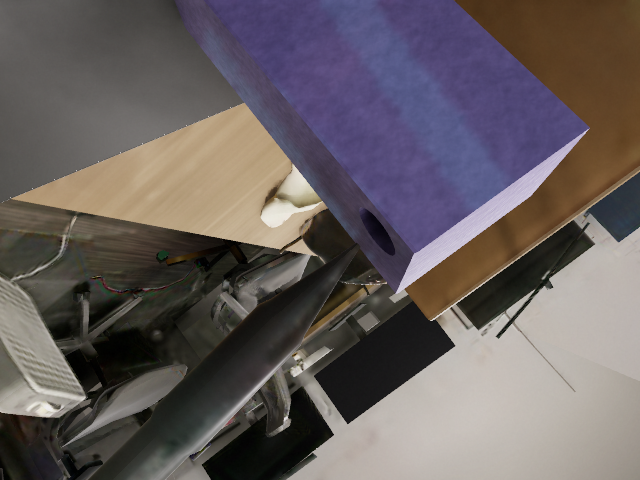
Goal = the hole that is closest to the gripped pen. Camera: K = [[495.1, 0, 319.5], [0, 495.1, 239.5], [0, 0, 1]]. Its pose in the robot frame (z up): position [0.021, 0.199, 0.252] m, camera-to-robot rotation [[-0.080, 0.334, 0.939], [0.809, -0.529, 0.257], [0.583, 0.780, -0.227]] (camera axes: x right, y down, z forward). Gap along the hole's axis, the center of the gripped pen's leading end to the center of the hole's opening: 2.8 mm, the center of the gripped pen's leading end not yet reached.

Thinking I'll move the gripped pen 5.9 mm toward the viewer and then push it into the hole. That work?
Not yet. Tilt the gripped pen's rear end 10° toward the top of the picture, pivoting on its leading end. Then make that move, and push it straight in.

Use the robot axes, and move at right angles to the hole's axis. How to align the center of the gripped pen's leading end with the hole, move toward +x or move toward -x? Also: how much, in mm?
5.8 mm -x

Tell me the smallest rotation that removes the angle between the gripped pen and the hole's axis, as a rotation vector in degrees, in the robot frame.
[10, 1, -3]

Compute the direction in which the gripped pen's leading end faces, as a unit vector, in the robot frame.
[-0.15, 0.97, -0.17]

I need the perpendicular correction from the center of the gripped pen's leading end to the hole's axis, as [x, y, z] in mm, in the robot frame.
[-5.8, -0.6, 1.0]

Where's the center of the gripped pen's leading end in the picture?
(358, 244)

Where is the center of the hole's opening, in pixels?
(376, 231)

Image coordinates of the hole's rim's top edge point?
(360, 208)

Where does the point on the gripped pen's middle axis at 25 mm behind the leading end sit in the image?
(263, 340)

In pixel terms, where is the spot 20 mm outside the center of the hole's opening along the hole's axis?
(284, 296)

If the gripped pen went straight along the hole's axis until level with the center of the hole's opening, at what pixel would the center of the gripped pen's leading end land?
(370, 236)
